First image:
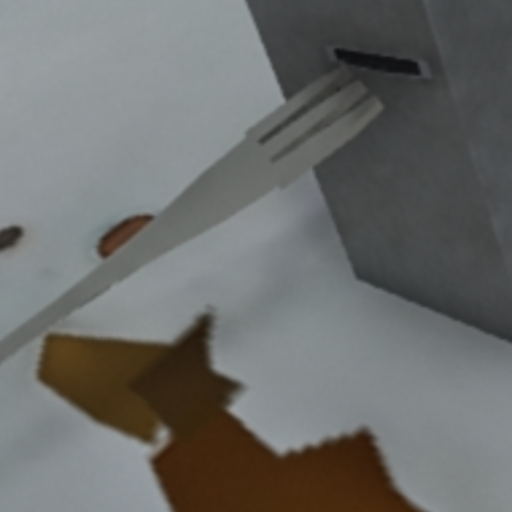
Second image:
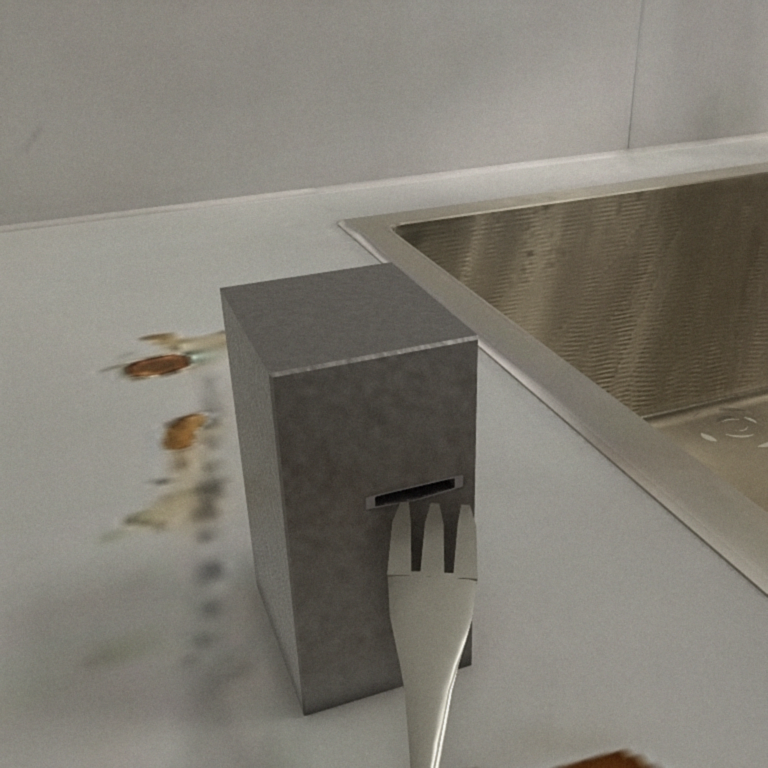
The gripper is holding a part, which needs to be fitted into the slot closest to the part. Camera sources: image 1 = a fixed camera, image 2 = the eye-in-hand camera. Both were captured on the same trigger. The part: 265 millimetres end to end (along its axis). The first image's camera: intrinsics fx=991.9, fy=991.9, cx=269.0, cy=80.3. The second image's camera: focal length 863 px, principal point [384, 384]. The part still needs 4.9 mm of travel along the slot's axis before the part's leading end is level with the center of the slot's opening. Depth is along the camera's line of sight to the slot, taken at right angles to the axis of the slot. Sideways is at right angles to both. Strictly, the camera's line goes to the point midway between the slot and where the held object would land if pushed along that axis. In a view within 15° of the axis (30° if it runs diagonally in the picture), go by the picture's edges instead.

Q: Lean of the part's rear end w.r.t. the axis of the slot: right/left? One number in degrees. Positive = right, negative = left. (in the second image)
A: -27

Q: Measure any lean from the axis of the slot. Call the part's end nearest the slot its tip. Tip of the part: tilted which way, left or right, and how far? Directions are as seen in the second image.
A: 27° to the right

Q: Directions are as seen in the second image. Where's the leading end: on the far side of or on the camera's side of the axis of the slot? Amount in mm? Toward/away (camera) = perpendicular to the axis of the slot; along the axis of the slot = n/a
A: 1.2 mm to the far side

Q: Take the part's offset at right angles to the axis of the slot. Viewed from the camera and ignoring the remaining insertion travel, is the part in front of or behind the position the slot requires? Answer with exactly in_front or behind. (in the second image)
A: behind

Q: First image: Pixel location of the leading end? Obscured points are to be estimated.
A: [363, 85]

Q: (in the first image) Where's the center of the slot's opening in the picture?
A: [376, 62]

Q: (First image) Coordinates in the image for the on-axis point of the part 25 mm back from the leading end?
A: [212, 194]

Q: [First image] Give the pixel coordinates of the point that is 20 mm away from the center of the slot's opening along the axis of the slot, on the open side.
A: [275, 142]

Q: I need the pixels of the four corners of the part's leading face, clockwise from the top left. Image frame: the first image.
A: [343, 63], [380, 100], [385, 108], [347, 71]

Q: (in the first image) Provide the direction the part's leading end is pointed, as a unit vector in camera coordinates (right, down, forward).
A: [0.81, -0.58, 0.02]

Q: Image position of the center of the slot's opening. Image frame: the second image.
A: [415, 493]

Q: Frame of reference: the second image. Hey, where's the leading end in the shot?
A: [434, 505]

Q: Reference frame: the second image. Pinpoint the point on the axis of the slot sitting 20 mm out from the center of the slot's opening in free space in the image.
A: [459, 553]

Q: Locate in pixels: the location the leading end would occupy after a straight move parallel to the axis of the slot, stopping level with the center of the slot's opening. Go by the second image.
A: [424, 492]

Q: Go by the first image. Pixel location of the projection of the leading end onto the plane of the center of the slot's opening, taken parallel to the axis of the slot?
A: [386, 66]
